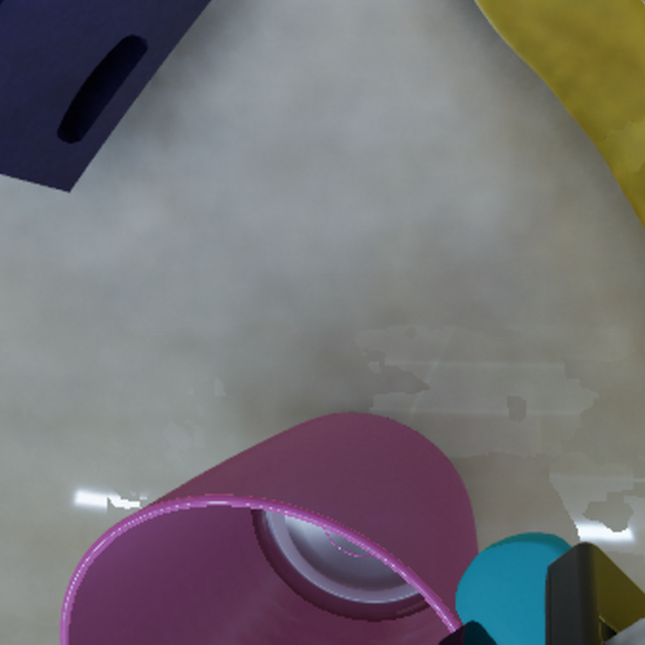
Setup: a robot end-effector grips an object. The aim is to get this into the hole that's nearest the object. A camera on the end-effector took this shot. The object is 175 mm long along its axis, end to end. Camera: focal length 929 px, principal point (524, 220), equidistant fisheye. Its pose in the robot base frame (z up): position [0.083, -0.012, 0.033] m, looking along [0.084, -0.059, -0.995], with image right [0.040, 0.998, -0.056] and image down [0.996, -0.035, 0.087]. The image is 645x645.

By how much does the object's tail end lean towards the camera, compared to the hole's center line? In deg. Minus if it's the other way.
-6
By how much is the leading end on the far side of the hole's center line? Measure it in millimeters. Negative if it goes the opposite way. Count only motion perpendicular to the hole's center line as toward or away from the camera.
6
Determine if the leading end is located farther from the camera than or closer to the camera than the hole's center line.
farther
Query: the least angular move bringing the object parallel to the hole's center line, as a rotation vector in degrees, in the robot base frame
[0, -4, 8]
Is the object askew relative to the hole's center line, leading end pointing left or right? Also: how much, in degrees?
right, 7°
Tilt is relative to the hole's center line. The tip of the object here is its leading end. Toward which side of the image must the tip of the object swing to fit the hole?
Left
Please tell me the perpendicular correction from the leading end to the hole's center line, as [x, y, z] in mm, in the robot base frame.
[-4.3, 1.6, 4.7]
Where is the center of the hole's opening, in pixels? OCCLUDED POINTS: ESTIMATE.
(99, 88)
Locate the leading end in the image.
(484, 548)
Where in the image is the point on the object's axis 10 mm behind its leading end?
(523, 599)
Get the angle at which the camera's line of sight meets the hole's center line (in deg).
47°
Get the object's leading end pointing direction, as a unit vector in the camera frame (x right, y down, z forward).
[-0.60, -0.75, 0.27]
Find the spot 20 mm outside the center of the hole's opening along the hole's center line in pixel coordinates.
(146, 148)
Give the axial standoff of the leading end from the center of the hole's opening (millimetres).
115 mm
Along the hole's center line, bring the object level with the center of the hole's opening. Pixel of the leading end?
(104, 111)
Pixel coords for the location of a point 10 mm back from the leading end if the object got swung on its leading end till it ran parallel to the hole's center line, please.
(529, 594)
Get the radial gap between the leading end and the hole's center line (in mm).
7 mm
